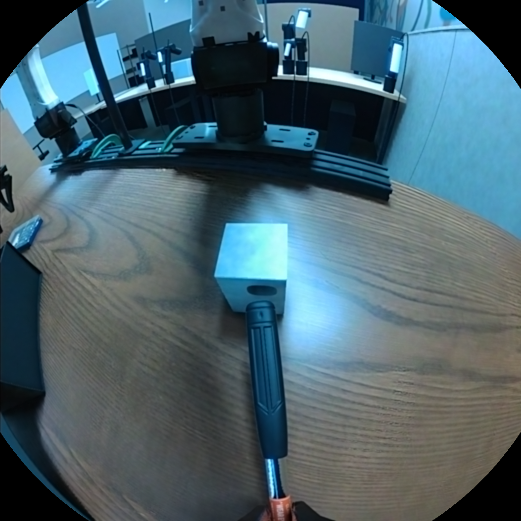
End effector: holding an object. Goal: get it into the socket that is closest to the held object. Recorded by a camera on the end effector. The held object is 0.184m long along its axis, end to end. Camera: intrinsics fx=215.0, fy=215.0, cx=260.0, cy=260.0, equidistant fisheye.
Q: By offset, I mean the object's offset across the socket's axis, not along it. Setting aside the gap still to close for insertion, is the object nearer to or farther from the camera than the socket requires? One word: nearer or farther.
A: nearer

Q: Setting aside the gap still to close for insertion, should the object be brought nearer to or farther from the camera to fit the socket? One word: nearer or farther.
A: farther

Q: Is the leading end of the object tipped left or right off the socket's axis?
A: Left

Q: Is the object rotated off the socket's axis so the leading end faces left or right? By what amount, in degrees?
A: 10° left
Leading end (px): [259, 302]
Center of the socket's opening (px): [261, 290]
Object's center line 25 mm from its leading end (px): [264, 347]
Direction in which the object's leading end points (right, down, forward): [-0.09, -0.83, 0.55]
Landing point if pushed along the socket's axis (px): [261, 282]
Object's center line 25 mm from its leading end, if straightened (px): [255, 347]
